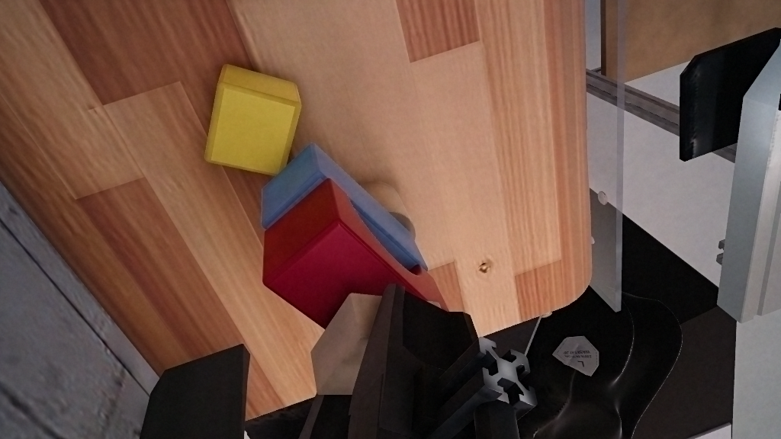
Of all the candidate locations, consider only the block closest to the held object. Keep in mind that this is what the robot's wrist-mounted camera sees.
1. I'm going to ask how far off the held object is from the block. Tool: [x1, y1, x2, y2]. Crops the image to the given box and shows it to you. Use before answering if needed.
[190, 39, 590, 439]
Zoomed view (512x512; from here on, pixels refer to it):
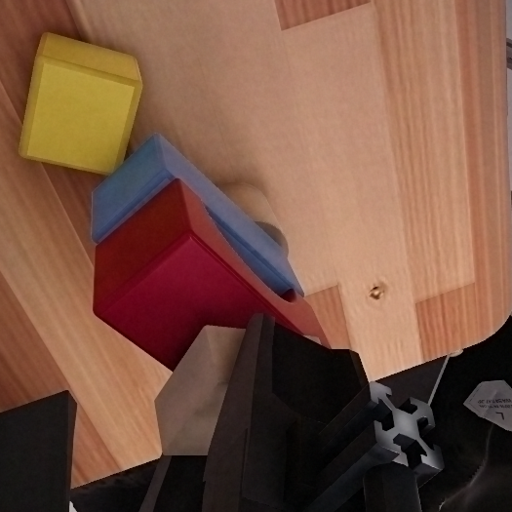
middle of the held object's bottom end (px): (235, 368)
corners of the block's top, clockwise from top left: (90, 315), (191, 231), (345, 372), (258, 436)
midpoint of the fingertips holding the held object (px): (251, 386)
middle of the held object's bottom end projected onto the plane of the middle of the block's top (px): (231, 351)
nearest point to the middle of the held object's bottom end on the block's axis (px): (233, 363)
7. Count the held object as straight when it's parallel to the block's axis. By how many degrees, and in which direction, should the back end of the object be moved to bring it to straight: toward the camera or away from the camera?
15°, toward the camera
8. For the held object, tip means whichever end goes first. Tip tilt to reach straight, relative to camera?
15° away from the camera.
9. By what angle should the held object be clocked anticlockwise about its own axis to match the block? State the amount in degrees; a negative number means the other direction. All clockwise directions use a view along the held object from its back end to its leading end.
-27
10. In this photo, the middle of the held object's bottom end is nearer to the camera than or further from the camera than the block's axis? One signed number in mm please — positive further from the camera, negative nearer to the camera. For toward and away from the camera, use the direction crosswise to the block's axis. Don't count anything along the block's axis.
2
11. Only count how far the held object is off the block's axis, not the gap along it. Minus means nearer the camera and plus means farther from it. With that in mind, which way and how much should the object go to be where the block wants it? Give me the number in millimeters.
-2 mm
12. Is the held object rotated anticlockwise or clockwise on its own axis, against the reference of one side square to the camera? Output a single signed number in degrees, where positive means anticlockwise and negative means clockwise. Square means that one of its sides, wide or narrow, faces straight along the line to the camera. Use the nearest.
-35
